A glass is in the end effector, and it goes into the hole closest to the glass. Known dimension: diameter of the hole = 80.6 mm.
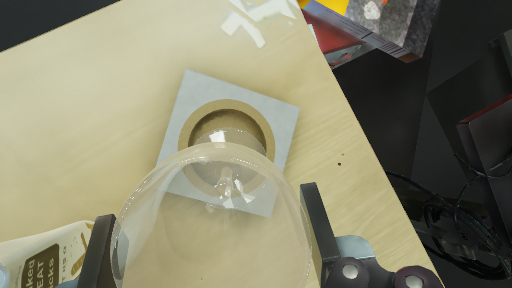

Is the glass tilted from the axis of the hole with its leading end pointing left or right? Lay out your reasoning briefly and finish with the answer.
Leading end at (227, 168)
50 mm back along its center line: (225, 178)
If it were straight, that would be at (239, 170)
The difference has a component of 12.9 px left
At about 1.19 px/mm, that's 12.9 / 1.19 = 10.8 mm
Its back end leans asin(10.8 / 50) = 12° that way, so its leading end points right
Answer: Right

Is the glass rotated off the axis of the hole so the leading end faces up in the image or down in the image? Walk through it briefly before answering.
Leading end at (227, 168)
50 mm back along its center line: (225, 178)
If it were straight, that would be at (239, 170)
The difference has a component of 7.5 px down in the image
At about 1.21 px/mm, that's 7.5 / 1.21 = 6.2 mm
Its back end leans asin(6.2 / 50) = 7° that way, so its leading end points up in the image
Answer: Up

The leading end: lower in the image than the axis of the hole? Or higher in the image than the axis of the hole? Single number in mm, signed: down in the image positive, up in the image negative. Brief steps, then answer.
Leading end at (227, 168), hole at (228, 148)
Gap along the axis ≈ 13.1 mm
Pushed straight in, it lands at (225, 168)
Its miss has a component of 19.7 px down in the image
Scale that way ≈ 1.0 px/mm
Offset = 19.7 / 1.0 = 19.7 mm
Answer: 19.7
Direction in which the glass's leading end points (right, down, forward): [-0.05, -0.09, 0.99]
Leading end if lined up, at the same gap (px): (230, 148)
